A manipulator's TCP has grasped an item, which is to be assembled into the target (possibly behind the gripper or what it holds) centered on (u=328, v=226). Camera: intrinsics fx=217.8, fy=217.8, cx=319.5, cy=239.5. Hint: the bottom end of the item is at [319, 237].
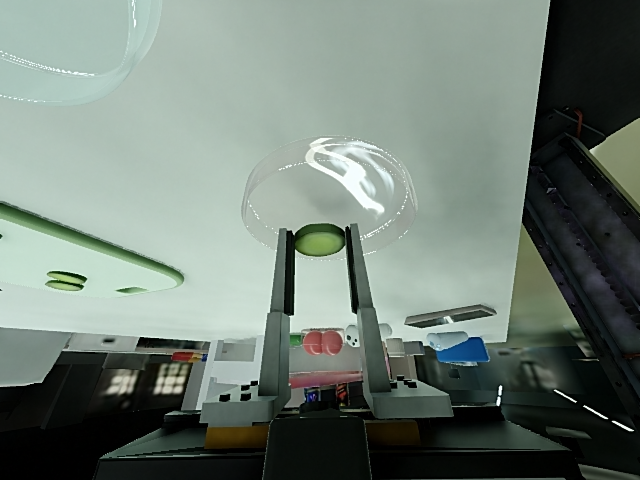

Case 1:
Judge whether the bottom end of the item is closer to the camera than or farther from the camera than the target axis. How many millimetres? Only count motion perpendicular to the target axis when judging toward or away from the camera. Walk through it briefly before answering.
Leading end at [319, 237], target at [328, 226]
Gap along the axis ≈ 7.6 mm
Pushed straight in, it lands at [319, 227]
Its miss has a component of 0.7 px farther from the camera
Scale that way ≈ 0.86 px/mm
Offset = 0.7 / 0.86 = 0.8 mm
So: 0.8 mm farther

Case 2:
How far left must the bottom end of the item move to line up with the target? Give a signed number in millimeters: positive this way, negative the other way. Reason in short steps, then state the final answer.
Leading end at [319, 237], target at [328, 226]
Gap along the axis ≈ 7.6 mm
Pushed straight in, it lands at [319, 227]
Its miss has a component of 8.8 px left
Scale that way ≈ 1.58 px/mm
Offset = 8.8 / 1.58 = 5.6 mm
So: -5.6

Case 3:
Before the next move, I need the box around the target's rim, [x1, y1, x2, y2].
[244, 162, 414, 259]

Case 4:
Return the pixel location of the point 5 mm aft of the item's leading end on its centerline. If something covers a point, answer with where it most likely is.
[320, 244]

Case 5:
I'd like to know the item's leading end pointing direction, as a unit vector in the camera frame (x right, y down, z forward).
[-0.03, -0.85, 0.52]

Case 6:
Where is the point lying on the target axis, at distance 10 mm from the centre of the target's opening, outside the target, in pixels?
[328, 240]

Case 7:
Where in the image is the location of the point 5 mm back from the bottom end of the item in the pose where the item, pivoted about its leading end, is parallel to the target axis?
[319, 244]

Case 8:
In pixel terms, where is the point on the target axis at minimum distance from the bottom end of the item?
[328, 237]
